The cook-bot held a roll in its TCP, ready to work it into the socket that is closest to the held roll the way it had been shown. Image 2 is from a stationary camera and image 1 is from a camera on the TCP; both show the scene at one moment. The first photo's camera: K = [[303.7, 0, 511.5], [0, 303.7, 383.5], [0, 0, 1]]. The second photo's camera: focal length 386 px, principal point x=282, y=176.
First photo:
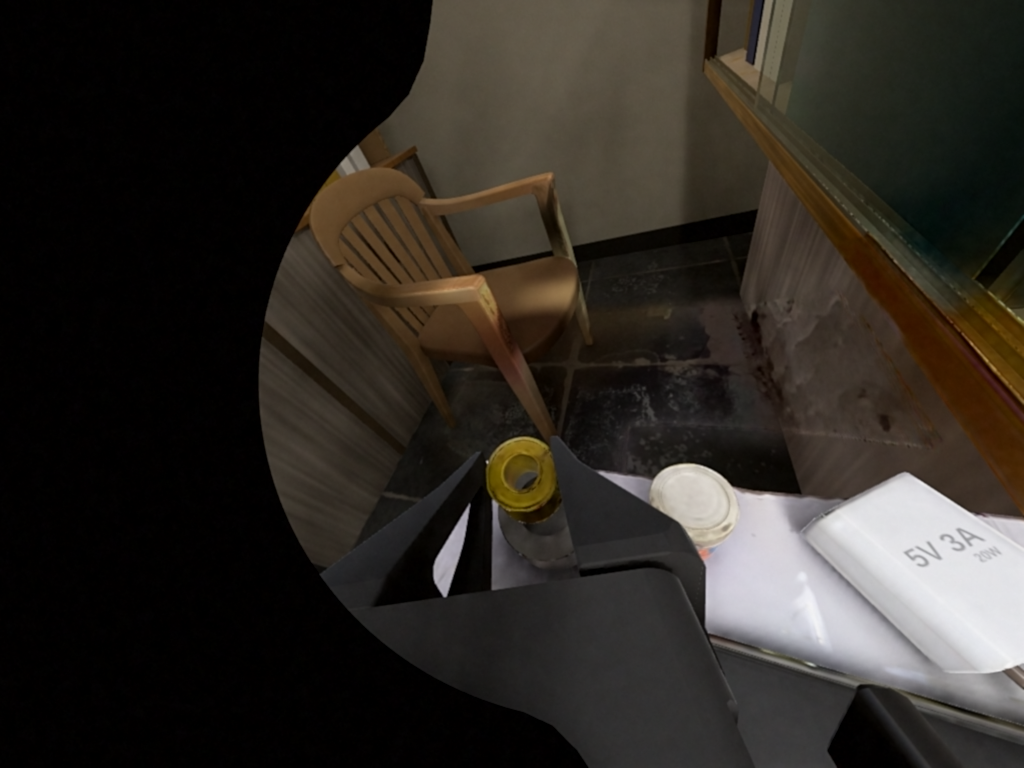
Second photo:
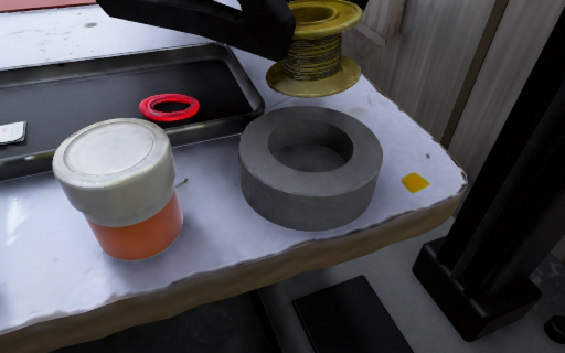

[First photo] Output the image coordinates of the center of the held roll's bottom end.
x=530, y=487
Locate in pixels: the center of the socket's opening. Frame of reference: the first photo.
x=545, y=503
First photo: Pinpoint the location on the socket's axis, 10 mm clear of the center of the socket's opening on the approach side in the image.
x=540, y=495
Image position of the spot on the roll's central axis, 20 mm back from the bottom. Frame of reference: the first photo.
x=520, y=471
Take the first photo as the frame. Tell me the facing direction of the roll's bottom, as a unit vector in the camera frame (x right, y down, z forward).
[0.25, 0.58, 0.78]
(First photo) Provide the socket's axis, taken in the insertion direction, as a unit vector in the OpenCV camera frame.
[0.32, 0.65, 0.69]
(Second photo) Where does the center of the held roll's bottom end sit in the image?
x=312, y=75
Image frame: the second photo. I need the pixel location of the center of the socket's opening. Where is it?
x=310, y=144
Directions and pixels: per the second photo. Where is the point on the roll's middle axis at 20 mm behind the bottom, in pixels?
x=309, y=14
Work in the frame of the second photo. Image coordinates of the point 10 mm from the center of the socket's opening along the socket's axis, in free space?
x=312, y=122
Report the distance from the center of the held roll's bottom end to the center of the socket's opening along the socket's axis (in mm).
27 mm
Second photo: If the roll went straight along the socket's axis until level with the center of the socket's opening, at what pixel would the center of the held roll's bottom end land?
x=306, y=140
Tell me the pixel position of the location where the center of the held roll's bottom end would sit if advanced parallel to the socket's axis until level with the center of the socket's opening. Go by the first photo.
x=544, y=508
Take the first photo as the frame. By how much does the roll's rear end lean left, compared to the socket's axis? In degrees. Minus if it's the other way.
-4
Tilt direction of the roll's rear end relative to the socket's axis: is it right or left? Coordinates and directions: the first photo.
Right
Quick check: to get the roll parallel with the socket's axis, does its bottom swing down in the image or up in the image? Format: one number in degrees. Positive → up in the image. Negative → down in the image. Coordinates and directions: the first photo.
-7
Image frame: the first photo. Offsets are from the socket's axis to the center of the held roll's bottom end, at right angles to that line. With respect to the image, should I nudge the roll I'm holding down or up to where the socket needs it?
up
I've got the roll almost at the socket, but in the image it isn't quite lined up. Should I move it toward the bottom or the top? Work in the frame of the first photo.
top
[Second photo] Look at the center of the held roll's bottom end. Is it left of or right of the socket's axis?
Left
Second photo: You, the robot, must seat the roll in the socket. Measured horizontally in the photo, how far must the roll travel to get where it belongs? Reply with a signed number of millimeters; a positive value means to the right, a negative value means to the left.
+2 mm
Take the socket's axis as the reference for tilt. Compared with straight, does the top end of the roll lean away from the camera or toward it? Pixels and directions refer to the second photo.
away
